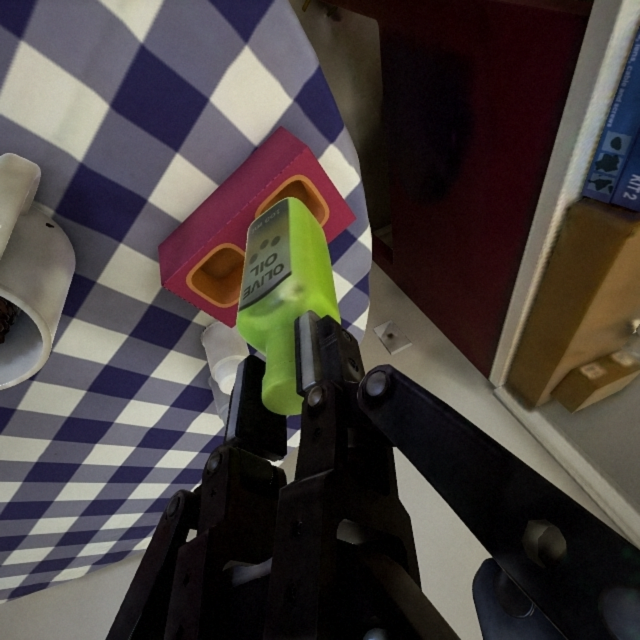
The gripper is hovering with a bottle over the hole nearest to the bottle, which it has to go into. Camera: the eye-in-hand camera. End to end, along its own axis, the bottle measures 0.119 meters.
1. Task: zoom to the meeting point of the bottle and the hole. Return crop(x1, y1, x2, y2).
crop(170, 140, 510, 480)
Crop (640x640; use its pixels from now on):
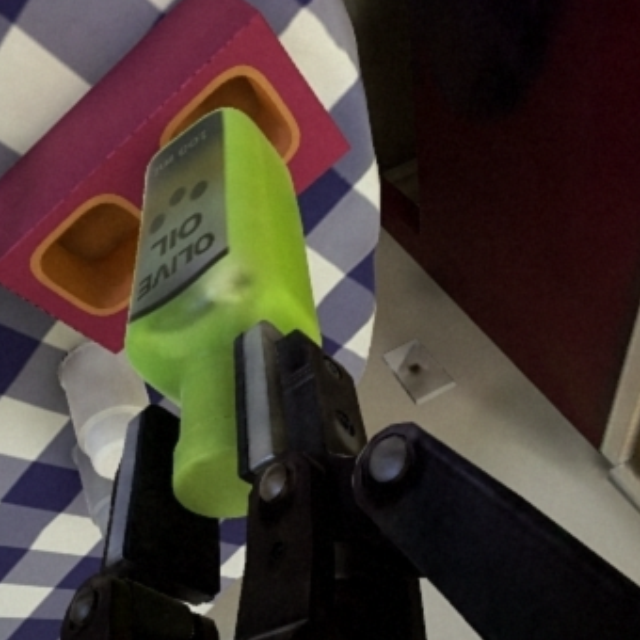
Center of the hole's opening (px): (233, 142)
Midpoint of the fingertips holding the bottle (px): (228, 390)
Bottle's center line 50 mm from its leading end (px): (229, 267)
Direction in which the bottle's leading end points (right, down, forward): [-0.12, -0.68, 0.72]
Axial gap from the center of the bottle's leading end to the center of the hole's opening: 32.0 mm
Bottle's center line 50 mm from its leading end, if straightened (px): (277, 258)
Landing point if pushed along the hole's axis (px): (193, 136)
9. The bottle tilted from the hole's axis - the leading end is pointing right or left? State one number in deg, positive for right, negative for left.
15
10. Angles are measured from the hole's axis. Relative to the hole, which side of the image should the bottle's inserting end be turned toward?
Left
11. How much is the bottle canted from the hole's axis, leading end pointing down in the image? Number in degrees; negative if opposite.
-1
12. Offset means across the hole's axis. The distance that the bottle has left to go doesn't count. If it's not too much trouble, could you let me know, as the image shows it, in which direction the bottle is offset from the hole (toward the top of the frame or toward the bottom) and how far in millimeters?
Toward the top of the frame, 4.9 mm
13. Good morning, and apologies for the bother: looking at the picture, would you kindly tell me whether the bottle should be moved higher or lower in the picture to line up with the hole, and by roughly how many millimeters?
Lower, by 4.9 mm
